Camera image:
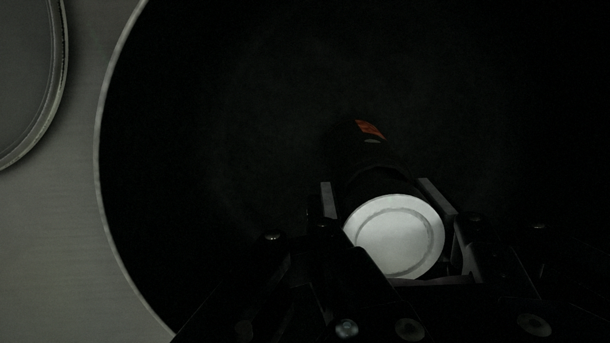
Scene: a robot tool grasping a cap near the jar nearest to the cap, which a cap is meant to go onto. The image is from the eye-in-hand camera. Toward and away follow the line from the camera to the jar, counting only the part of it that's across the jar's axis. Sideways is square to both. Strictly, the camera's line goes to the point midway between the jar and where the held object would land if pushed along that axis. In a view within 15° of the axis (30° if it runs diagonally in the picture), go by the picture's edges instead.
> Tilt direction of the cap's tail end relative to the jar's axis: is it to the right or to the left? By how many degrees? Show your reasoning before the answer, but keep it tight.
Leading end at [382, 221]
10 mm back along its center line: [387, 234]
If it were straight, that would be at [387, 234]
The difference has a component of 0.1 px to the right
At about 2.48 px/mm, that's 0.1 / 2.48 = 0.0 mm
Its tail end leans asin(0.0 / 10) = 0° that way
Final answer: 0°
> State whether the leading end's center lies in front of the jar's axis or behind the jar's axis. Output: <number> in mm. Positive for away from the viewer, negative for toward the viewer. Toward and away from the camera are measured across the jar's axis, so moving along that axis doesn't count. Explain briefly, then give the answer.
Leading end at [382, 221], jar at [378, 198]
Gap along the axis ≈ 14.8 mm
Pushed straight on, it lands at [375, 206]
Its miss has a component of 5.8 px away from the viewer
Scale that way ≈ 1.85 px/mm
Offset = 5.8 / 1.85 = 3.1 mm
Final answer: +3.1
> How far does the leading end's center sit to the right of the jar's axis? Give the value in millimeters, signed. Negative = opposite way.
-3.0
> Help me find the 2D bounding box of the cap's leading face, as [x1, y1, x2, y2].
[335, 178, 429, 261]
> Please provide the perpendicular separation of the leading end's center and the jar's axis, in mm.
4.3 mm
